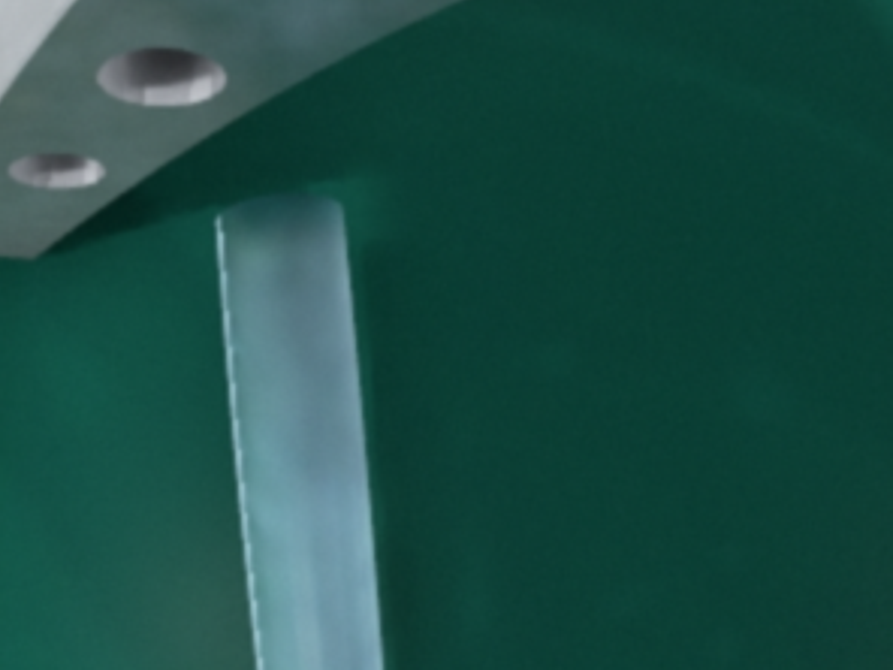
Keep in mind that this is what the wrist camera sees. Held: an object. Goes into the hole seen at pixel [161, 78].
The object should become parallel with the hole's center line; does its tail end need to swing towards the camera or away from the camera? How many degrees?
1° away
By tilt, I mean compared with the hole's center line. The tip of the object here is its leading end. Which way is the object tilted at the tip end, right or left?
Left
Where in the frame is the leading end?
x=279, y=215
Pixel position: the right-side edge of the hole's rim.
x=227, y=79
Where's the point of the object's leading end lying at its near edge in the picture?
x=286, y=193
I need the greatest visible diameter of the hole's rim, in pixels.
130
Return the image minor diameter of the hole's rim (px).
58
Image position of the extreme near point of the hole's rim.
x=158, y=47
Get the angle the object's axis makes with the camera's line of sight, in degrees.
71
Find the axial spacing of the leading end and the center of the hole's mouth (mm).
9.5
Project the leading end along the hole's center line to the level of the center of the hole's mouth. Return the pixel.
x=285, y=77
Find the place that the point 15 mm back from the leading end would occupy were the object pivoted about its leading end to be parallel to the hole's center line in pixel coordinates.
x=273, y=467
